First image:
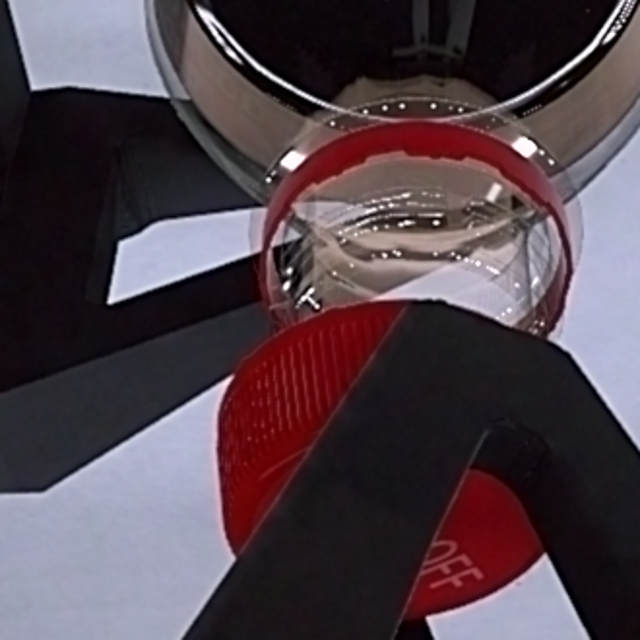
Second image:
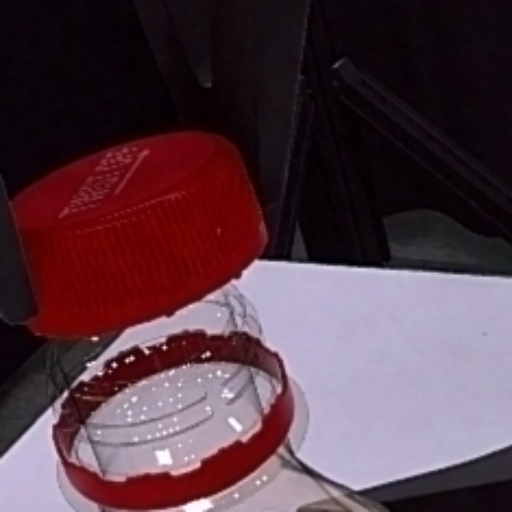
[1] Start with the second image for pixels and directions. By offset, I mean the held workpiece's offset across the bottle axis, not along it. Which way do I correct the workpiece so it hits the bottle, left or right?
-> left
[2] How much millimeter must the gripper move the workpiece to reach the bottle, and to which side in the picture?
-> 2.4 mm to the left
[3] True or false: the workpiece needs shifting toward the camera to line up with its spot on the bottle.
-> False
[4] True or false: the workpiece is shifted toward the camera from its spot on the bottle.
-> True
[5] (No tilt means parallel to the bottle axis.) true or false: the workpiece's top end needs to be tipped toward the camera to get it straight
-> true
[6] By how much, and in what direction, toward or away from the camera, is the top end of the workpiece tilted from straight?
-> 7° away from the camera
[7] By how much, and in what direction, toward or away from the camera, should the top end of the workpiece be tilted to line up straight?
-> 7° toward the camera
